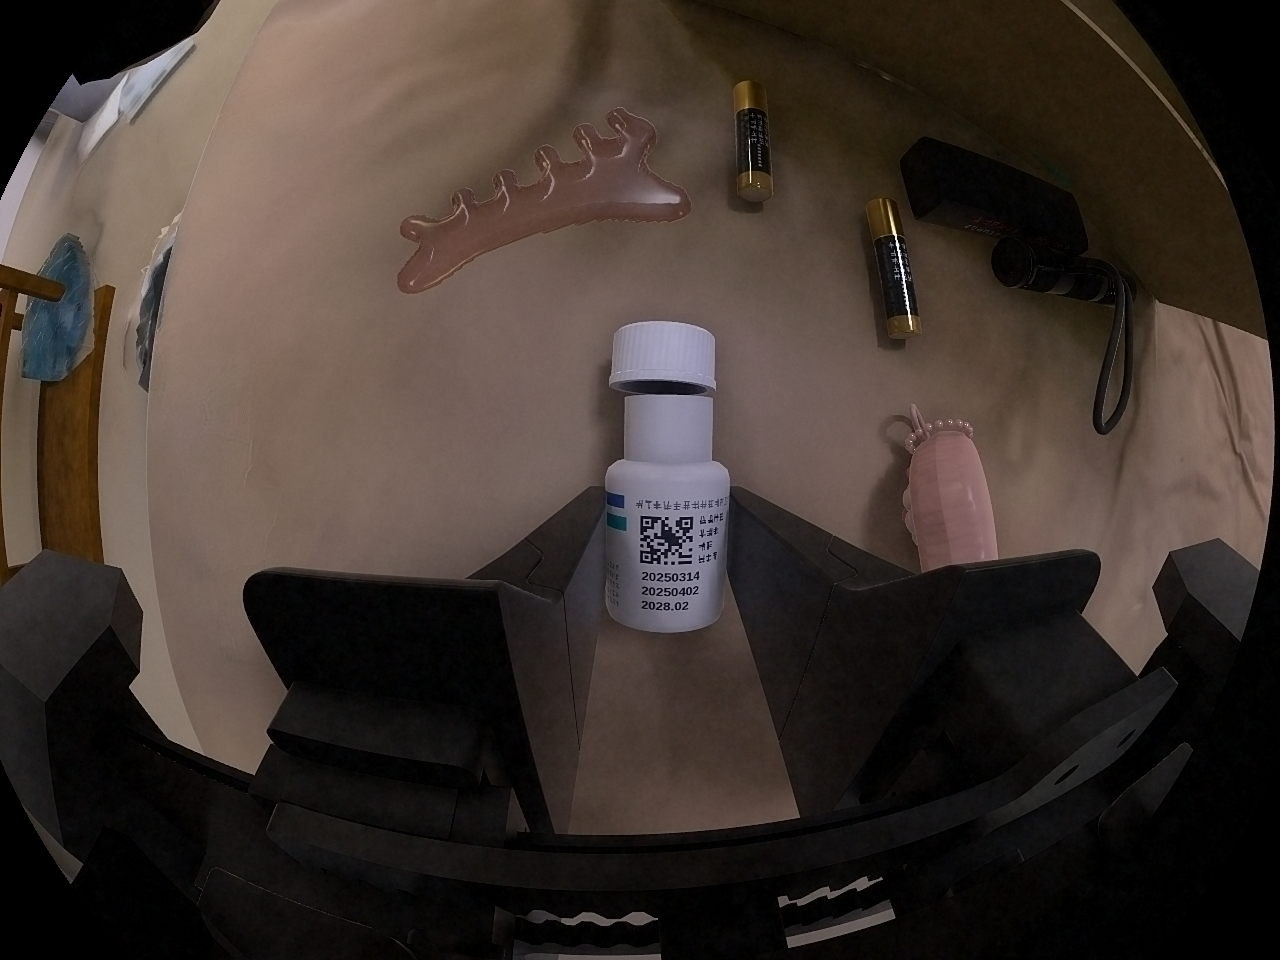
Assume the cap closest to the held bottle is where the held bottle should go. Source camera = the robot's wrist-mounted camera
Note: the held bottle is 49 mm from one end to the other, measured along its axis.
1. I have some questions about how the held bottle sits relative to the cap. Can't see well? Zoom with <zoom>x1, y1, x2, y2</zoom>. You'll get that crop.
<zoom>540, 290, 900, 650</zoom>
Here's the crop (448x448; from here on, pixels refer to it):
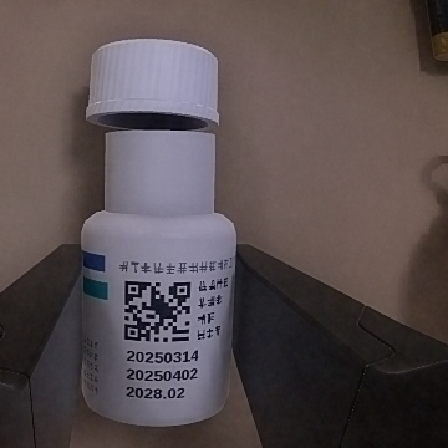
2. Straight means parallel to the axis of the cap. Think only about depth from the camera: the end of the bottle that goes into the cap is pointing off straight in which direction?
Toward the camera
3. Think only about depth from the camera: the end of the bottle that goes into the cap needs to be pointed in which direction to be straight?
Away from the camera
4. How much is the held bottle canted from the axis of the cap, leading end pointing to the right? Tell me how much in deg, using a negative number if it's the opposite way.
-2
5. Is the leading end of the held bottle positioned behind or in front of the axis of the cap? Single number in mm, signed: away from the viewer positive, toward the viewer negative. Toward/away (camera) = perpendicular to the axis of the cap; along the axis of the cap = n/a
-8
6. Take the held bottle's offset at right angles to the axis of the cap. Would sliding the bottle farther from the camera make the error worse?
No
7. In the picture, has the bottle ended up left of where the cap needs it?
No
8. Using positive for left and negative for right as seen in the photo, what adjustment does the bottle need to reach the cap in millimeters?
+2 mm
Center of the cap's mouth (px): (152, 122)
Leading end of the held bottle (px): (160, 134)
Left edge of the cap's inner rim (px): (95, 120)
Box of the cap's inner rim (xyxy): [95, 112, 208, 130]
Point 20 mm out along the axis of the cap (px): (147, 229)
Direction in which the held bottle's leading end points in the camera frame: [0.01, -0.99, -0.10]
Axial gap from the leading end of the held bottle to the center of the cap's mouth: 3 mm
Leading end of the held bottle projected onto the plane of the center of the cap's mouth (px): (161, 116)
